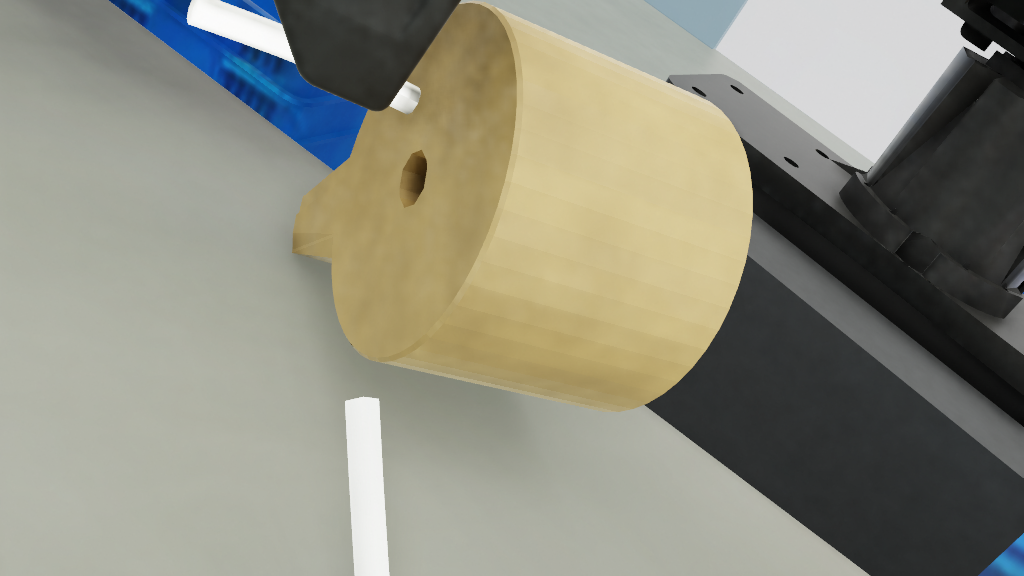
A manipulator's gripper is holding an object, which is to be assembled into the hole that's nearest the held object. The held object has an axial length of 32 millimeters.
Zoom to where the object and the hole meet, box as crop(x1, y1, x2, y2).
crop(200, 0, 630, 430)
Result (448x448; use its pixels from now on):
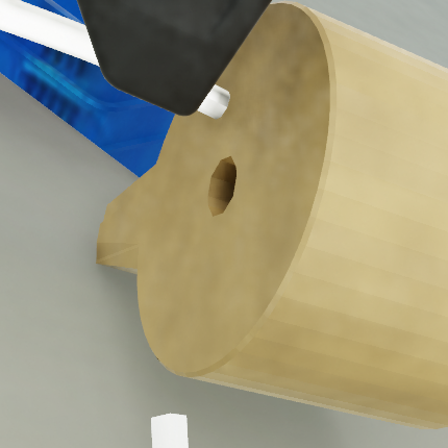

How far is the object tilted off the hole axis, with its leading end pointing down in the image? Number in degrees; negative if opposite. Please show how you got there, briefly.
Leading end at [223, 105]
30 mm back along its center line: [4, 13]
If it were straight, that would be at [1, 23]
The difference has a component of 11.0 px up in the image
At about 8.57 px/mm, that's 11.0 / 8.57 = 1.3 mm
Its back end leans asin(1.3 / 30) = 2° that way, so its leading end points down in the image
Answer: 2

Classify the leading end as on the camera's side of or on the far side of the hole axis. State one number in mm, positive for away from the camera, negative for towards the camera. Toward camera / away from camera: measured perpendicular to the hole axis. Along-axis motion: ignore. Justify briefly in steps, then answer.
Leading end at [223, 105], hole at [221, 186]
Gap along the axis ≈ 4.9 mm
Pushed straight in, it lands at [255, 117]
Its miss has a component of 9.8 px towards the camera
Scale that way ≈ 3.12 px/mm
Offset = 9.8 / 3.12 = 3.1 mm
Answer: -3.1

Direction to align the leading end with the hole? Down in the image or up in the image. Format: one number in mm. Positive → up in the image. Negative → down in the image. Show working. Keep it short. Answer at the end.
Leading end at [223, 105], hole at [221, 186]
Gap along the axis ≈ 4.9 mm
Pushed straight in, it lands at [255, 117]
Its miss has a component of 75.9 px up in the image
Scale that way ≈ 7.43 px/mm
Offset = 75.9 / 7.43 = 10.2 mm
Answer: -10.2

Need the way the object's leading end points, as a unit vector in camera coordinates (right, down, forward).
[0.82, 0.28, 0.51]

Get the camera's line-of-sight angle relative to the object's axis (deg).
68

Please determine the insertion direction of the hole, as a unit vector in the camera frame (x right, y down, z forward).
[0.82, 0.23, 0.52]
